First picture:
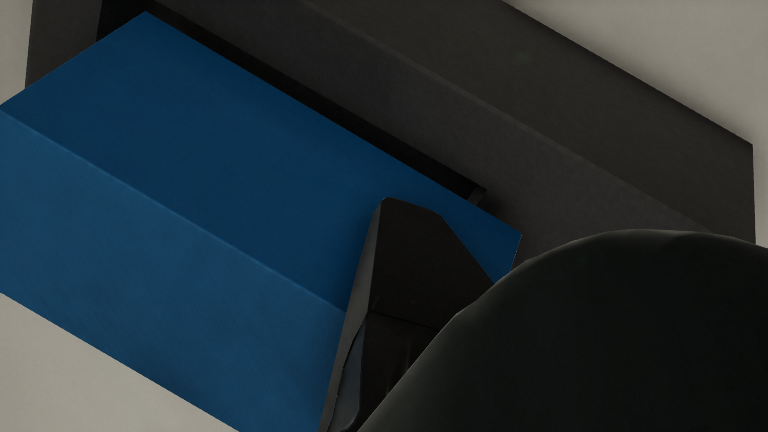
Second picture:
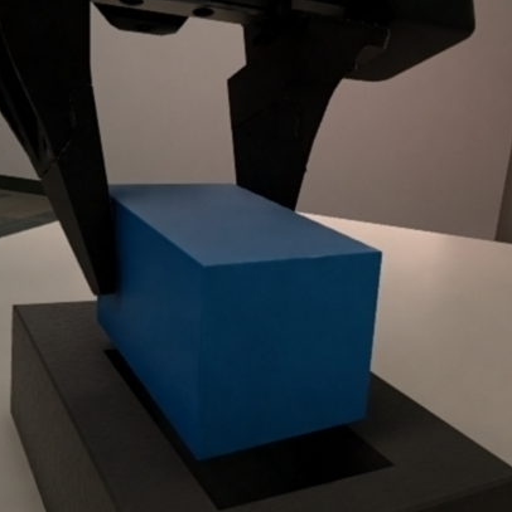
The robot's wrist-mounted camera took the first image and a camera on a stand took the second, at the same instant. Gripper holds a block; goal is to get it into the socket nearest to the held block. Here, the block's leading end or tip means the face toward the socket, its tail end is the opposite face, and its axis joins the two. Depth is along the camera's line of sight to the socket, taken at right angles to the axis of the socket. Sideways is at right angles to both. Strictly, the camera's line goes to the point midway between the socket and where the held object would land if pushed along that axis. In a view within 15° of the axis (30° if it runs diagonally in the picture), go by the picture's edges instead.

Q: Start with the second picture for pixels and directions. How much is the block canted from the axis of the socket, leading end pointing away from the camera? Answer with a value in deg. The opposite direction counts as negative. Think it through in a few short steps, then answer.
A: Leading end at (215, 364)
30 mm back along its center line: (220, 253)
If it were straight, that would be at (226, 252)
The difference has a component of 1.1 px nearer to the camera
At about 0.95 px/mm, that's 1.1 / 0.95 = 1.2 mm
Its tail end leans asin(1.2 / 30) = 2° that way, so its leading end points further from the camera
Answer: 2
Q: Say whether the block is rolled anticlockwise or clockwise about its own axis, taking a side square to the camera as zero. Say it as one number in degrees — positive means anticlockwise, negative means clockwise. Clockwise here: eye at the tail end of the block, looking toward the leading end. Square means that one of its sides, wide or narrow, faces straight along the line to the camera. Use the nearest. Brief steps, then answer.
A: Across its leading end, its midline runs from (137, 377) to (284, 352)
Square to the camera, that would run from (134, 364) to (292, 364)
So it's rolled about 23° anticlockwise
Answer: 23
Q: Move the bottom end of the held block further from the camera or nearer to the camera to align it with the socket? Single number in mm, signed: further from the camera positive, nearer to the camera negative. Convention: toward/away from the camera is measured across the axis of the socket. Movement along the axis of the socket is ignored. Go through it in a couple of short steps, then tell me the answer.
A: The second picture: leading end at (215, 364), socket at (231, 401)
The first picture: leading end at (298, 195), socket at (267, 157)
Let g be the gap along the axis, d the offset away from the second picture's camera, and s the offset to the right in the second picture
s ≈ -4.9 mm
In the second picture it looks 9.1 mm out along the axis: 0.9 g + 0.43 d + 0.01 s = 9.1
In the first picture it looks 9.4 mm across the axis (right is positive): 0.97 d - 0.23 s = 9.4
Solving: g = 6.1 mm, d = 8.5 mm
Answer: -8.5
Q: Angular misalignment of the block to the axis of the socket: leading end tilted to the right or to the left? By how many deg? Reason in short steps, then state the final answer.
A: Leading end at (215, 364)
30 mm back along its center line: (220, 253)
If it were straight, that would be at (226, 252)
The difference has a component of 5.8 px to the left
At about 4.13 px/mm, that's 5.8 / 4.13 = 1.4 mm
Its tail end leans asin(1.4 / 30) = 3° that way, so its leading end points to the right
Answer: Right, 3 deg
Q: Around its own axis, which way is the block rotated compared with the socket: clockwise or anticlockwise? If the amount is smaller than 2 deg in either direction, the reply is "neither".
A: neither
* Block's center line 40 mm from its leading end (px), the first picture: (199, 328)
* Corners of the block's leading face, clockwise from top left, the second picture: (96, 320), (226, 305), (365, 419), (197, 461)
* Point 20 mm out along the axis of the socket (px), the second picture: (239, 325)
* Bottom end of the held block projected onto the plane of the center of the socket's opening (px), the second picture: (213, 385)
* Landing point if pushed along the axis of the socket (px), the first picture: (310, 178)
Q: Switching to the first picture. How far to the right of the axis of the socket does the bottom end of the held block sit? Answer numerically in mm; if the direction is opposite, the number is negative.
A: 9.5
